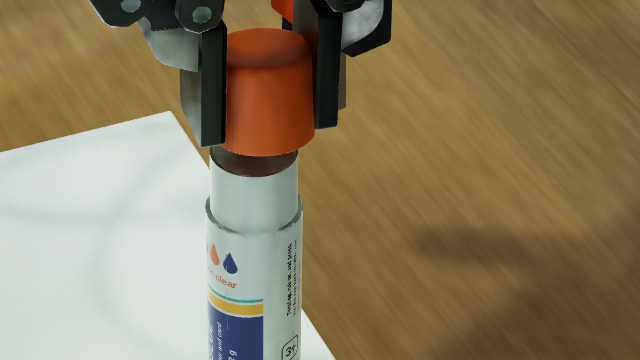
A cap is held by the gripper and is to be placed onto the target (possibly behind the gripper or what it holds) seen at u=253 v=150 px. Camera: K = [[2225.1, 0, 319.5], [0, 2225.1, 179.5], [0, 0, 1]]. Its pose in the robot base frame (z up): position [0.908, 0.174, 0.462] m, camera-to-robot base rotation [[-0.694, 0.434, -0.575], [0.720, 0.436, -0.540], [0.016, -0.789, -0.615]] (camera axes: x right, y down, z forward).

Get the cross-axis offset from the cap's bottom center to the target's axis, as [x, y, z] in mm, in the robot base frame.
[1.1, -2.7, 0.0]

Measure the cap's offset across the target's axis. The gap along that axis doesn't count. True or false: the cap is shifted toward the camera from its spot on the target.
True

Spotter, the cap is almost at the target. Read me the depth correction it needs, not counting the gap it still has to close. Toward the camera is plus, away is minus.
-1.1 mm

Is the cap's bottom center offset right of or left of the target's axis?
Right

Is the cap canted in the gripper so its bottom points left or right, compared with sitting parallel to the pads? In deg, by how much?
1° right

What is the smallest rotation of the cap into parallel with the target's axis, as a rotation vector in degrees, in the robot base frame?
[-8, 5, 0]

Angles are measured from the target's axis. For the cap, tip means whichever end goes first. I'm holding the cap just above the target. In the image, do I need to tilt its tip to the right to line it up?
No

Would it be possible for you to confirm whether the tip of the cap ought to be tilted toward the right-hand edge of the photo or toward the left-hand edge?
It ought to be tilted toward the left-hand edge.

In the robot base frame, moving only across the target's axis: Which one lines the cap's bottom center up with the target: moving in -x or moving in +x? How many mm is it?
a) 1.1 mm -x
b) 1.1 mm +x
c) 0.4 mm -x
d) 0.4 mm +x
b

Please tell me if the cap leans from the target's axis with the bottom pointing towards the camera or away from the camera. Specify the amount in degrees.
9° towards

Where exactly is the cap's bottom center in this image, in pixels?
(263, 132)

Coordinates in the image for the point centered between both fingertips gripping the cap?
(257, 118)

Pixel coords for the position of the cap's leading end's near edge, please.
(263, 156)

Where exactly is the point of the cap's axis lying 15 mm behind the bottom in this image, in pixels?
(261, 82)

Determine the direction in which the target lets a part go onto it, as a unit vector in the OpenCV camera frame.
[-0.02, 0.79, 0.61]

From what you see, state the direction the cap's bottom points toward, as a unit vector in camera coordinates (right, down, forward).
[0.02, 0.88, 0.48]

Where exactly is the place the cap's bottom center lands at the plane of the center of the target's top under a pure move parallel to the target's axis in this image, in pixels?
(263, 152)
